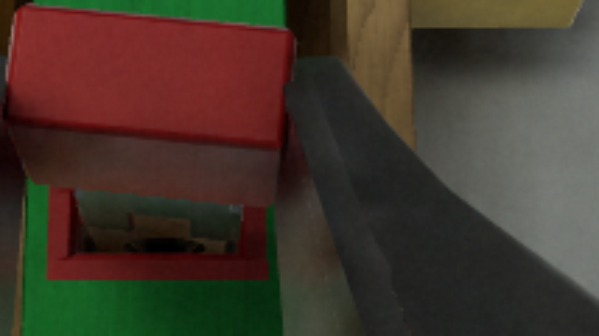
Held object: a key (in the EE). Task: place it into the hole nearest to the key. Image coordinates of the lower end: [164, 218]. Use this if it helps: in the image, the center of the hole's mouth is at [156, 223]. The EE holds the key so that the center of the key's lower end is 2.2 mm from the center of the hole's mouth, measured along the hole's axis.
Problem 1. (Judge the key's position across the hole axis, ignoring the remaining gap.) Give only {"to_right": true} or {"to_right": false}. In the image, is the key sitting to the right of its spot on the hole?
{"to_right": true}
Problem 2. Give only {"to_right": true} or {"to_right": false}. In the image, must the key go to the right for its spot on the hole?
{"to_right": false}
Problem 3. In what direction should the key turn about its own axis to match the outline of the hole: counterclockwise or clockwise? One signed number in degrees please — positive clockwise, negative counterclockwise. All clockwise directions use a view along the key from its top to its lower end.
-6
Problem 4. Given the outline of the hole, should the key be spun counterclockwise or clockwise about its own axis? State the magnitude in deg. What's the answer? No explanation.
Counterclockwise, 6°
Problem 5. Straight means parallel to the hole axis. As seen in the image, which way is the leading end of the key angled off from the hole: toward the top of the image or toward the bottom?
top
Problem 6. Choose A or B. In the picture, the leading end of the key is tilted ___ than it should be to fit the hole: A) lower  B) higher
B
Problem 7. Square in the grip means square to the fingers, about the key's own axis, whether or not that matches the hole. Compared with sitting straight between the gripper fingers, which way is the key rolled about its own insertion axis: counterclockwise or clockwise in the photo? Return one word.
clockwise
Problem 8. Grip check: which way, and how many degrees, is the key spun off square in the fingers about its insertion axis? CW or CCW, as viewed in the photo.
CW 5°
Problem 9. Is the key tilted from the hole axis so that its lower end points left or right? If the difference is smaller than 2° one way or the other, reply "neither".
neither
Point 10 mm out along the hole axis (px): [152, 198]
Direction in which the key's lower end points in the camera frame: [0.05, 0.31, 0.95]
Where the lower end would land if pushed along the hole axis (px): [165, 224]
